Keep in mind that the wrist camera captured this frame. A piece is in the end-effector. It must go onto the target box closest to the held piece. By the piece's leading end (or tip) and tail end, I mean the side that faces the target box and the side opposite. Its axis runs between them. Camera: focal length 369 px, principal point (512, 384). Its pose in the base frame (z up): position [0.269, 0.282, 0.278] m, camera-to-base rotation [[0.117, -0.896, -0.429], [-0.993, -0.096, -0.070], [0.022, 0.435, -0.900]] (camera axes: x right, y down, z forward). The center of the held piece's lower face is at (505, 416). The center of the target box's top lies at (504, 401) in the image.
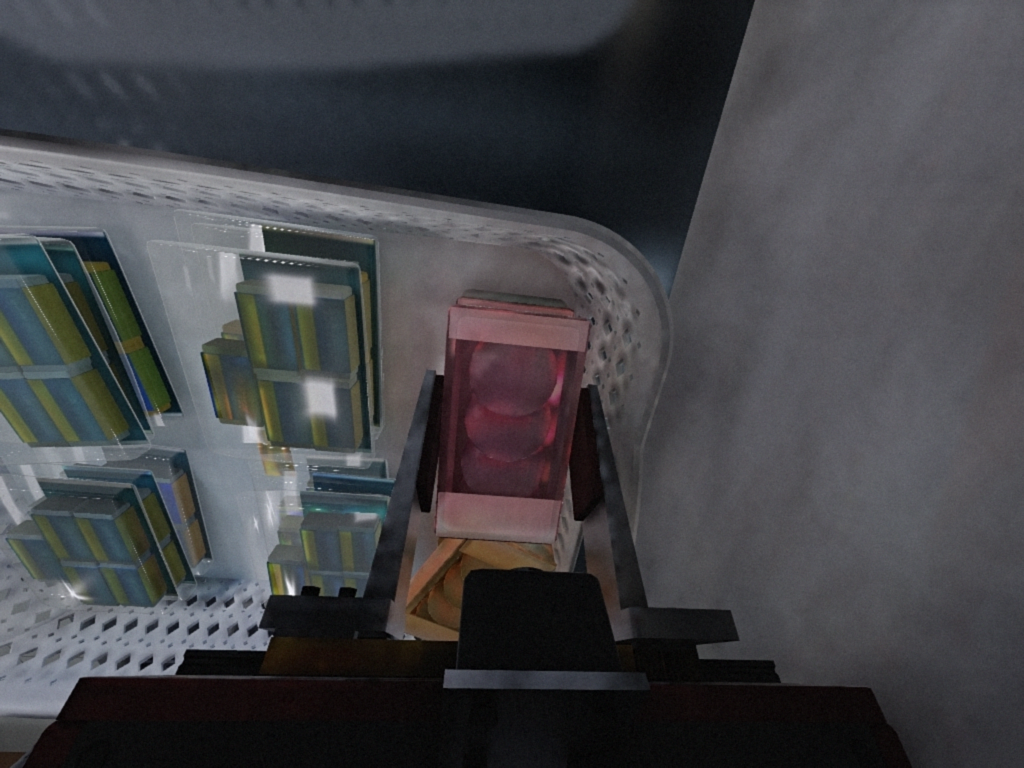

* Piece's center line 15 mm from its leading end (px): (506, 429)
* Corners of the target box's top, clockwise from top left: (455, 295), (577, 309), (543, 483), (446, 475)
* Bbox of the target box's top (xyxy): [446, 295, 577, 483]
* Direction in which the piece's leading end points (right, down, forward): [-0.04, -0.25, 0.97]
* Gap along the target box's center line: 14.1 mm
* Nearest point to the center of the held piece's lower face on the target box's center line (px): (504, 416)
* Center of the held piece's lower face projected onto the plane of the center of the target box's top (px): (505, 400)

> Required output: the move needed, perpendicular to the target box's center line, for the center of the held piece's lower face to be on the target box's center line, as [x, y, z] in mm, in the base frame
[-0.3, 0.4, 0.0]

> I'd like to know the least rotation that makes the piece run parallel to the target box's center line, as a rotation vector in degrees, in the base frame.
[0, -11, 0]

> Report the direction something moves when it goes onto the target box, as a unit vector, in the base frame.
[0.00, 0.00, -1.00]

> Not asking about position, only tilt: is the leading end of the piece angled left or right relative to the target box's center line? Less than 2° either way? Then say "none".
none

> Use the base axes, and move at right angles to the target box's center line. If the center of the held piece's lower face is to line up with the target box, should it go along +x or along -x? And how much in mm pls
-x, 0.3 mm

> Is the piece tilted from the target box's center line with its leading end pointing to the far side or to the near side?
Far side

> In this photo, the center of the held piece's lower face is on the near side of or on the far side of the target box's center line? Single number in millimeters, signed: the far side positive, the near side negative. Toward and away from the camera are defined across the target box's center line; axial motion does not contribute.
-0.2
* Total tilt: 11°
